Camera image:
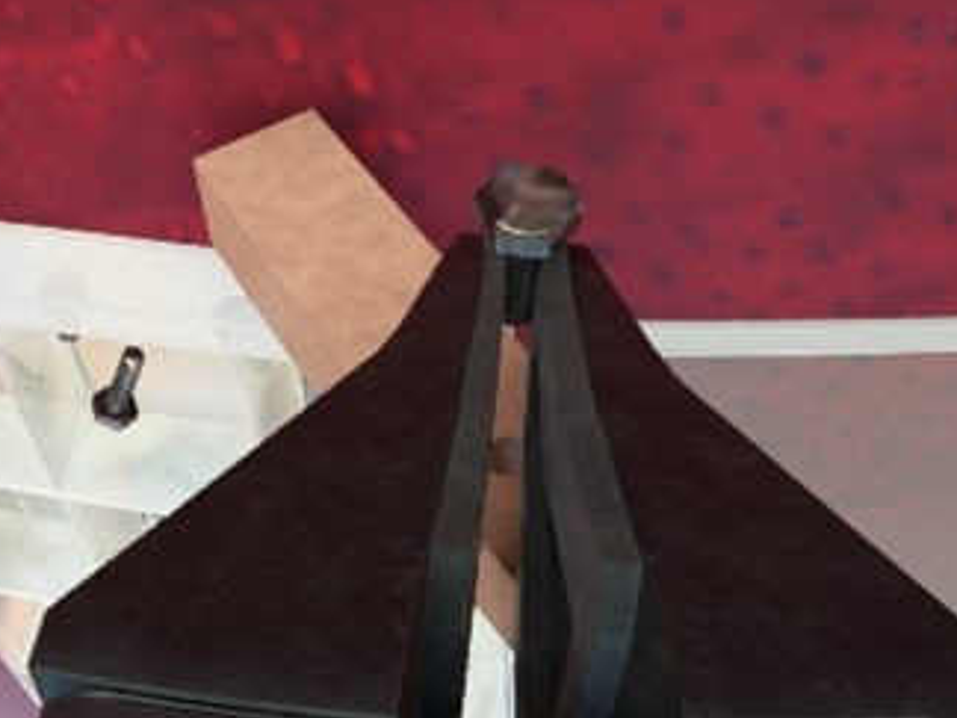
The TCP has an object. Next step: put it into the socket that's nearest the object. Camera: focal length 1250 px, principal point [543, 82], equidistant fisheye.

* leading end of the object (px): [514, 312]
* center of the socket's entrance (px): [508, 456]
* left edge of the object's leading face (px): [491, 311]
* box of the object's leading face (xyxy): [491, 293, 537, 331]
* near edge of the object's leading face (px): [514, 331]
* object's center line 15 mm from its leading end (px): [525, 230]
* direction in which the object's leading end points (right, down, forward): [-0.09, 0.70, 0.70]
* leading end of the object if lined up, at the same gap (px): [509, 328]
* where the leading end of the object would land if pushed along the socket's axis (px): [513, 441]
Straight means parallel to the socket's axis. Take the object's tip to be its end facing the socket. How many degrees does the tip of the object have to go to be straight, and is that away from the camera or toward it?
6°, toward the camera
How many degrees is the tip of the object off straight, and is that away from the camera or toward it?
6°, away from the camera
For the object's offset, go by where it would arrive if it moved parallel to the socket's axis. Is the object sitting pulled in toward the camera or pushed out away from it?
Pushed out away from the camera, 2.4 mm.
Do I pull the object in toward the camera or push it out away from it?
Pull it in toward the camera, 2.4 mm.
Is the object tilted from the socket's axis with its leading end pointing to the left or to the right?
left
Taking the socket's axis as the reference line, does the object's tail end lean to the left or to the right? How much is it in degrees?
4° right
